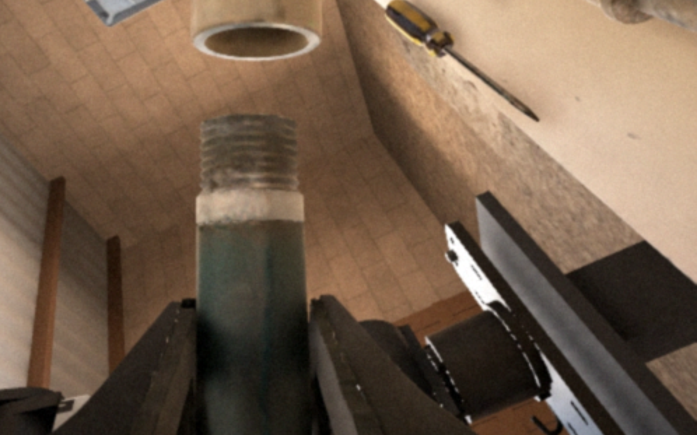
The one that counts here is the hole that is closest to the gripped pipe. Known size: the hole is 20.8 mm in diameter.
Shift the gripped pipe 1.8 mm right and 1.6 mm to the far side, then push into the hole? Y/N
No. Tilt the gripped pipe's tail end 7° to the far side, pivoting on its leading end. Then make that move, and slide it straight in.
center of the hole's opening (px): x=256, y=43
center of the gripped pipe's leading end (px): x=248, y=126
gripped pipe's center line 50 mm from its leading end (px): x=253, y=386
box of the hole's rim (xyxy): [206, 27, 306, 57]
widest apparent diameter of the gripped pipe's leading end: 98 px
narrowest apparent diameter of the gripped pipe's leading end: 25 px
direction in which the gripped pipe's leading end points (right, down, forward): [-0.02, -0.98, 0.19]
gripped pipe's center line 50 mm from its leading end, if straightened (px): x=250, y=377
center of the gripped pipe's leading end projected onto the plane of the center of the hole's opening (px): x=247, y=41
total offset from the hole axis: 2.4 mm
